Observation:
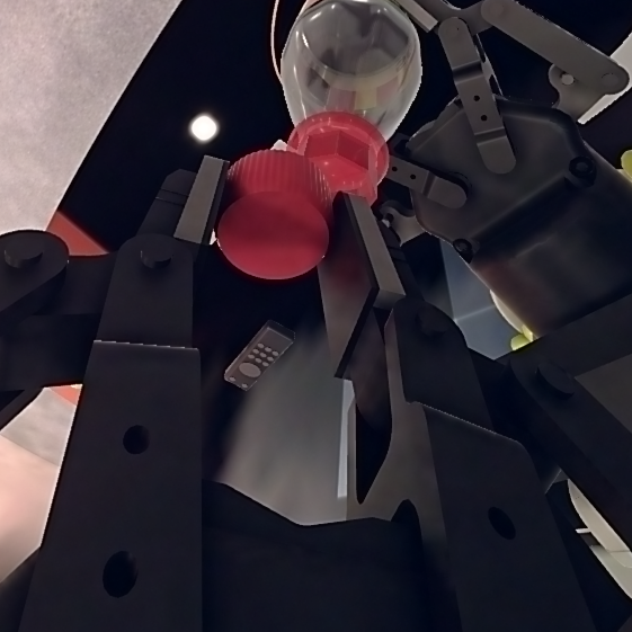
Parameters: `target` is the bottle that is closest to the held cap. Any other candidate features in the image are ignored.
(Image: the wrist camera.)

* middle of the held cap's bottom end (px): [275, 196]
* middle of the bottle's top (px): [331, 190]
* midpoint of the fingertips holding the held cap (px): [274, 220]
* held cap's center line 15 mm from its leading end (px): [273, 234]
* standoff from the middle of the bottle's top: 6.6 mm
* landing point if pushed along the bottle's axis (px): [279, 181]
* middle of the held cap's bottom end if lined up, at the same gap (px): [329, 205]
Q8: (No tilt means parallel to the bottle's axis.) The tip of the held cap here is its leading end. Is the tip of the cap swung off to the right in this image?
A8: No.
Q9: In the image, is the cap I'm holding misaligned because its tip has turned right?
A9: No
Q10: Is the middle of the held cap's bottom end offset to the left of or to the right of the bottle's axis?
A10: left
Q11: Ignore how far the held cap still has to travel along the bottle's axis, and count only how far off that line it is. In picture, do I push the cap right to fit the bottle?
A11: Yes
